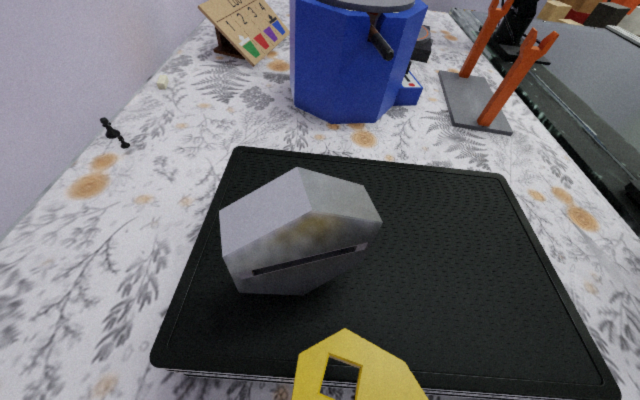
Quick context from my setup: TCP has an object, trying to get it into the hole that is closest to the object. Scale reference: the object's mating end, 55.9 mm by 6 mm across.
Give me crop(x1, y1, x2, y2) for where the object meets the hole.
crop(200, 180, 420, 400)
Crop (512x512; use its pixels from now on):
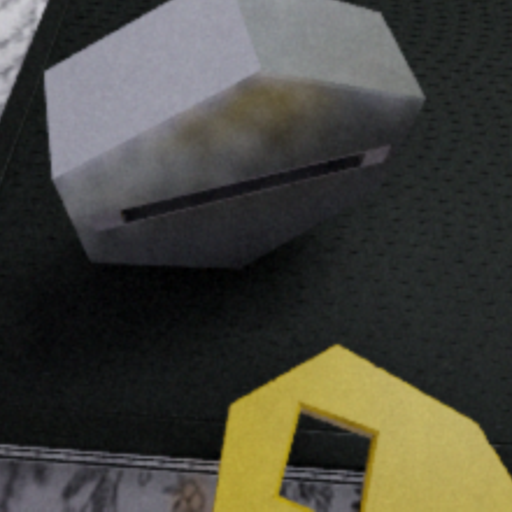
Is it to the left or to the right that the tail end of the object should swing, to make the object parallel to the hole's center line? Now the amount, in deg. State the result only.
11° left
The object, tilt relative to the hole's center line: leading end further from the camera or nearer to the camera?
further
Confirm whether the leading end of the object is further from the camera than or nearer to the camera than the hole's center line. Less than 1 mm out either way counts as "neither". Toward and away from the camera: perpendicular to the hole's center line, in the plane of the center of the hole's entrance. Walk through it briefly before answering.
Leading end at [284, 376], hole at [249, 186]
Gap along the axis ≈ 36.5 mm
Pushed straight in, it lands at [242, 220]
Its miss has a component of 29.9 px further from the camera
Scale that way ≈ 1.61 px/mm
Offset = 29.9 / 1.61 = 18.6 mm
Answer: further
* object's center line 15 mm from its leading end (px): [318, 450]
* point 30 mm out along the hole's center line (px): [288, 322]
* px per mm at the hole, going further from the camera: 1.8
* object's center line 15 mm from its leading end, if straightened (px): [306, 456]
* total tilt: 11°
